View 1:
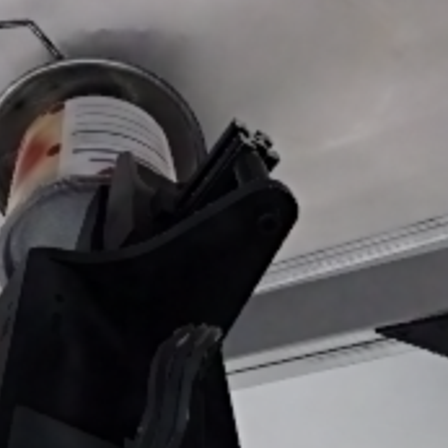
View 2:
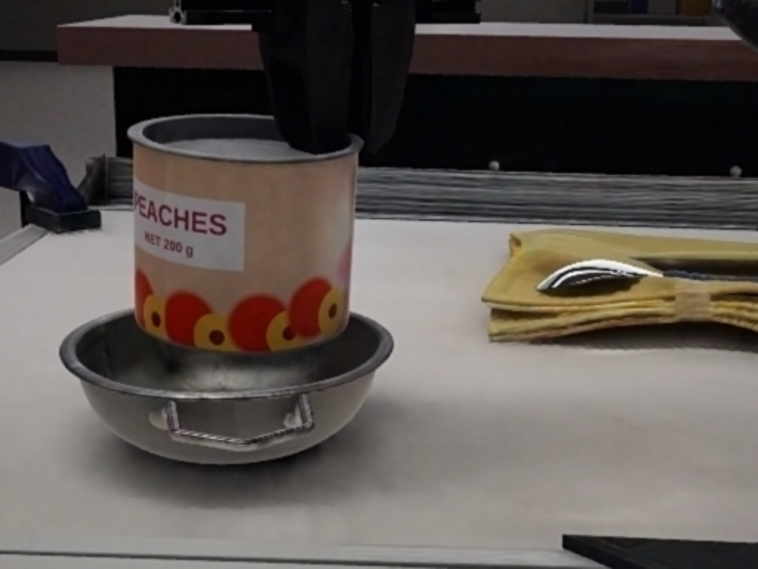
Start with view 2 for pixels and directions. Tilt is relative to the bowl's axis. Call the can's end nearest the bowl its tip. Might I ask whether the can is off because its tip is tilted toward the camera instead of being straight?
No
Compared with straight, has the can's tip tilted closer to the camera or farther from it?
Farther from the camera.
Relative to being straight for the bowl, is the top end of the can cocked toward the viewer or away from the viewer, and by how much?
Toward the viewer, 4°
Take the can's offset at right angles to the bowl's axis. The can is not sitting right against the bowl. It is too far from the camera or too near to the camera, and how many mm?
Too far from the camera, by 3.3 mm.
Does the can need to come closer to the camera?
Yes.
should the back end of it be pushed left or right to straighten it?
left
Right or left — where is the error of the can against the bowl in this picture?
Right
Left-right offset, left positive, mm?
-4.1 mm
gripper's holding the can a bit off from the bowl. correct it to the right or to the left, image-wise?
to the left
